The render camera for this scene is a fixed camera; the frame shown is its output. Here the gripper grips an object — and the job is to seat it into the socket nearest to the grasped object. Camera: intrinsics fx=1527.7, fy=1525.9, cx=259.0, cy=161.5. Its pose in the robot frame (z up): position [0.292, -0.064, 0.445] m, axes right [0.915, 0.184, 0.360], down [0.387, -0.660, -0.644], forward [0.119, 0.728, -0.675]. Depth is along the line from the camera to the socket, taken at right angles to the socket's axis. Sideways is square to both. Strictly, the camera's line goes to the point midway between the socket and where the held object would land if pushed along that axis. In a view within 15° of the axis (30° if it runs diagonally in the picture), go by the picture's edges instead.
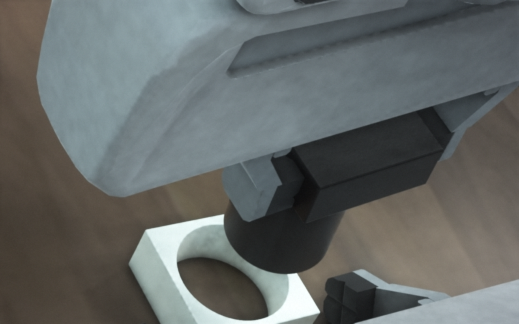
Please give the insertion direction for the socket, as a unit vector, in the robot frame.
[0.00, 0.00, -1.00]
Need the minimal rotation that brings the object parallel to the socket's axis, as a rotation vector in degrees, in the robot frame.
[-5, 6, 0]
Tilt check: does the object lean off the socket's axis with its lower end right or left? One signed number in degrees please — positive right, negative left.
5
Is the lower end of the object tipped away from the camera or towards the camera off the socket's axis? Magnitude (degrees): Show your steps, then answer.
Lower end at (276, 229)
30 mm back along its center line: (300, 173)
If it were straight, that would be at (311, 171)
The difference has a component of 7.3 px towards the camera
At about 2.13 px/mm, that's 7.3 / 2.13 = 3.4 mm
Its tail end leans asin(3.4 / 30) = 7° that way, so its lower end points away from the camera
=> away, 7°
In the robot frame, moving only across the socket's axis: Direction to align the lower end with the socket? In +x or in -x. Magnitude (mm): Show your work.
Move right ≈ -5.4 mm, along [0.98, -0.20, 0.00]
Move away from the camera ≈ 2.9 mm, along [0.20, 0.98, 0.00]
x: -5.4 × 0.98 + 2.9 × 0.2 = -4.7 mm
=> -x, 4.7 mm
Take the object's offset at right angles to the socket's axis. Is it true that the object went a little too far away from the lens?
No
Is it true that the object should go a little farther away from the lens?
Yes
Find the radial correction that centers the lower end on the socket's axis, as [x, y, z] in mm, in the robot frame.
[-4.7, 3.9, 0.0]
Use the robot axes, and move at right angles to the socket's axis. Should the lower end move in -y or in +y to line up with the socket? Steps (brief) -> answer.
Move right ≈ -5.4 mm, along [0.98, -0.20, 0.00]
Move away from the camera ≈ 2.9 mm, along [0.20, 0.98, 0.00]
y: -5.4 × -0.2 + 2.9 × 0.98 = 3.9 mm
=> +y
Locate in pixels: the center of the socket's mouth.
(233, 271)
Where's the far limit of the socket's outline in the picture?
(255, 234)
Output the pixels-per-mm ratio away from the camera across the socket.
2.1
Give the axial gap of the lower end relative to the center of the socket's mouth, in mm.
30.5 mm
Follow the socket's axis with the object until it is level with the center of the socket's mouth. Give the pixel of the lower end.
(243, 284)
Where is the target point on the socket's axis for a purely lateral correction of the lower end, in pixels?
(265, 216)
